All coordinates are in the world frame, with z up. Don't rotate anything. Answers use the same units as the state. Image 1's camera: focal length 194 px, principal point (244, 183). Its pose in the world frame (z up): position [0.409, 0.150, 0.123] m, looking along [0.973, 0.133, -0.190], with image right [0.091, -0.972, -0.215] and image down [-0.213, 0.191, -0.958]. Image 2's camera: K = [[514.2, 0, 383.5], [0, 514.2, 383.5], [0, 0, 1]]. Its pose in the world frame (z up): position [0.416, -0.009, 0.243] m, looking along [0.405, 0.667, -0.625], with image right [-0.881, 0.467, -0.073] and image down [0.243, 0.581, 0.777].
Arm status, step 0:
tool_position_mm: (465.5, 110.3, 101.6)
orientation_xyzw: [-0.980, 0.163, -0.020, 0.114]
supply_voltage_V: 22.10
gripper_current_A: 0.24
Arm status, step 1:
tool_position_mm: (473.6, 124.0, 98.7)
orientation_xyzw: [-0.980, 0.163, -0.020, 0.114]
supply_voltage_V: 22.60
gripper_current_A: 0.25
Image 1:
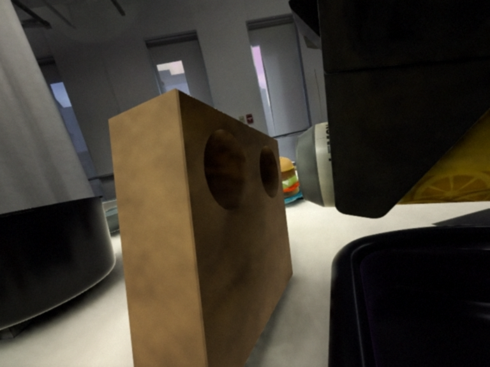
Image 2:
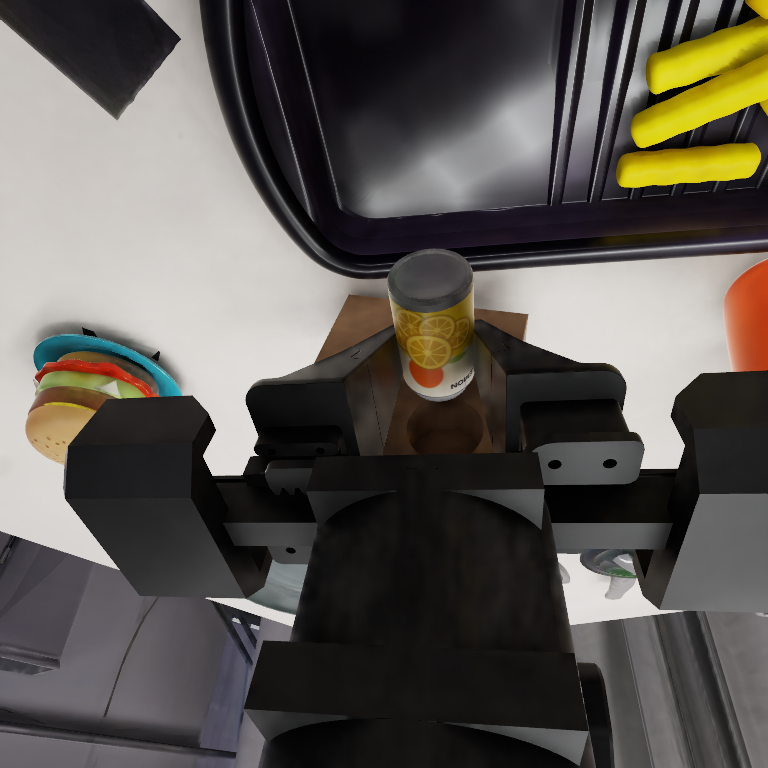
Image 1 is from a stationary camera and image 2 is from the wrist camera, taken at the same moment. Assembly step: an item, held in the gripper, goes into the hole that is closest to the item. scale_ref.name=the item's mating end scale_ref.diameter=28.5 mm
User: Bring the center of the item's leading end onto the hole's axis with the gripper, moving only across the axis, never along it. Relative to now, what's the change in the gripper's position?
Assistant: (-0.7, 0.3, 3.8)
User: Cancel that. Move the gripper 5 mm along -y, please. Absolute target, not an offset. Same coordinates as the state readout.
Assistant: (473.6, 119.0, 98.7)
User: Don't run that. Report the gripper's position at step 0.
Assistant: (465.5, 110.3, 101.6)
